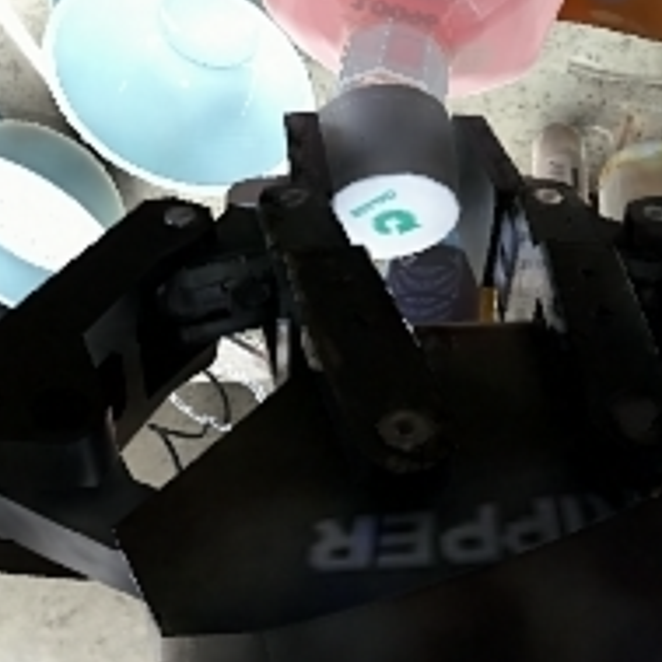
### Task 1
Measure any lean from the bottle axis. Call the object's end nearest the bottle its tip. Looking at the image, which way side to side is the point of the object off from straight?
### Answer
Left
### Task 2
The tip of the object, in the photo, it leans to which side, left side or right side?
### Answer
left
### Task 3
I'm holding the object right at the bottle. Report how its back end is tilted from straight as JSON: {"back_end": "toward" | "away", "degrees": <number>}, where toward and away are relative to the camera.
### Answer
{"back_end": "away", "degrees": 3.5}
